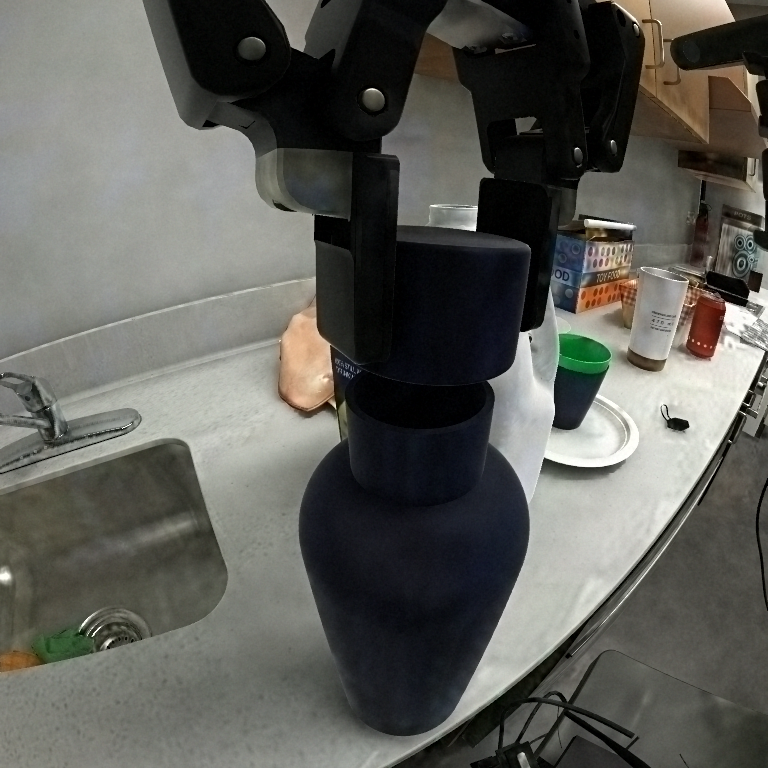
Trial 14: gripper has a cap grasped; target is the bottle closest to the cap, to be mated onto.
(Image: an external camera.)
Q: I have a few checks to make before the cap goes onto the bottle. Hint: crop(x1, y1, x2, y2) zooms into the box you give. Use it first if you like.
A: crop(220, 160, 550, 490)
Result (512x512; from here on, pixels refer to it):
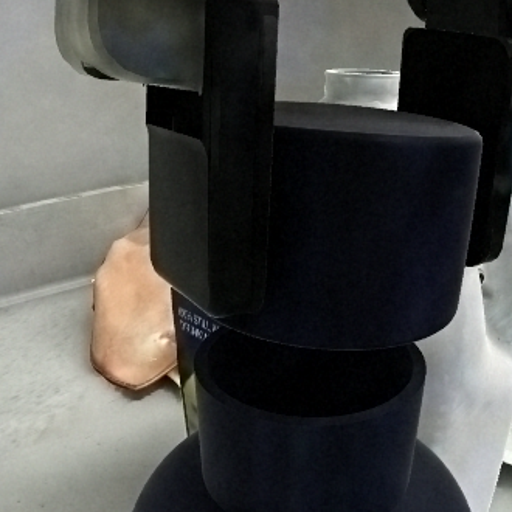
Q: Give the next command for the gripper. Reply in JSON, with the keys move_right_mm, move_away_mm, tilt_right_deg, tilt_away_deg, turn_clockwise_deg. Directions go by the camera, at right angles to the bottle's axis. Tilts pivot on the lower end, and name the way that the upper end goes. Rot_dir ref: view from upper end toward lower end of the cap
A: {"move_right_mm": -1.6, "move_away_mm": -5.1, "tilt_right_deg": -3, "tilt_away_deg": -2, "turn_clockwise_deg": 0}
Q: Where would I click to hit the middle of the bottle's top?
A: (310, 357)
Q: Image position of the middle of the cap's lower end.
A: (322, 290)
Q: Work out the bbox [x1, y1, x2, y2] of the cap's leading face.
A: [186, 247, 456, 353]
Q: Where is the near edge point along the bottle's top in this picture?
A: (306, 426)
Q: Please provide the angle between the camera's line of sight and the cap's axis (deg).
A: 68.3°
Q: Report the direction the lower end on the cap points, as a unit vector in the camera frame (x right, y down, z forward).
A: [-0.03, 0.89, 0.46]
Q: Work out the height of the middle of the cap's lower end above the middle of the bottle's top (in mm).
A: 9.2 mm
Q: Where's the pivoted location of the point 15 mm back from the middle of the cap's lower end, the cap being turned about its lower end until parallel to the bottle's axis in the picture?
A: (325, 197)
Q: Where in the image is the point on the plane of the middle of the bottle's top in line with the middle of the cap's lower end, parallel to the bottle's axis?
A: (320, 341)
